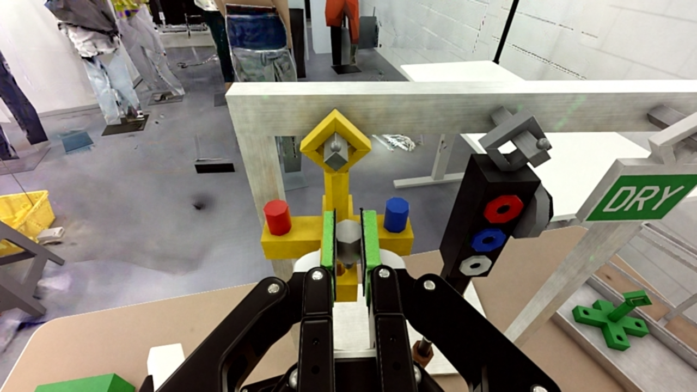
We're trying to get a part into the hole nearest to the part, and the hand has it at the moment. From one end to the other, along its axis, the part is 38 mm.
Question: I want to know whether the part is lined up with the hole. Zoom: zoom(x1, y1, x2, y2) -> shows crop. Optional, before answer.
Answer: zoom(300, 220, 400, 320)
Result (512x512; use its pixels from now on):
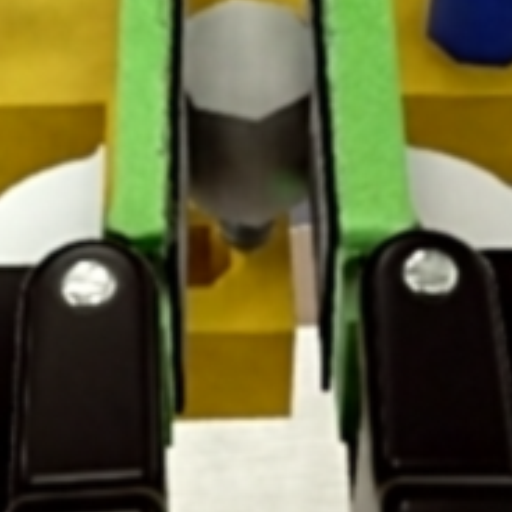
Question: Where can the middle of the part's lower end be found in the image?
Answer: [246, 242]
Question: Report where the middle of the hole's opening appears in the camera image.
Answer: [196, 248]
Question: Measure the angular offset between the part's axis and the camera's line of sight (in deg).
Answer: 31°
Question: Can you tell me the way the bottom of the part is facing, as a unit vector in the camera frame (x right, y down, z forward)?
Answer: [0.00, 0.70, 0.71]
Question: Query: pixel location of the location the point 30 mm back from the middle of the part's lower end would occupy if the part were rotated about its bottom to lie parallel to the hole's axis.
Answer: [248, 84]
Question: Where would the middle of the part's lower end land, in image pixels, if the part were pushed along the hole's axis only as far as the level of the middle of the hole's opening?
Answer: [246, 249]
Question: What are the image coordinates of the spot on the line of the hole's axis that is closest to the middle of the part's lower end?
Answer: [195, 242]
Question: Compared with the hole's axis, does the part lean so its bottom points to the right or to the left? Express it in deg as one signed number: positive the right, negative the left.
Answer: 1
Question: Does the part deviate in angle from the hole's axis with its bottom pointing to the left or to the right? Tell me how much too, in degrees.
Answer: Right, 1°
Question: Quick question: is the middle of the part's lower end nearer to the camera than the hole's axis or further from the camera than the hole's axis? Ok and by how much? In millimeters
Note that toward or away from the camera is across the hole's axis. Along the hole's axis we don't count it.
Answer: Nearer, 0.2 mm
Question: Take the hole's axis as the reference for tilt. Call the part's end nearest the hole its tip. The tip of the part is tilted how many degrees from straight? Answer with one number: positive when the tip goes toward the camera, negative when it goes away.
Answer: -4°
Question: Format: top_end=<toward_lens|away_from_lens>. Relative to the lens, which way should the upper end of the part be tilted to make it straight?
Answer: top_end=away_from_lens
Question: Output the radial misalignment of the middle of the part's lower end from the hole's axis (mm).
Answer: 6.3 mm
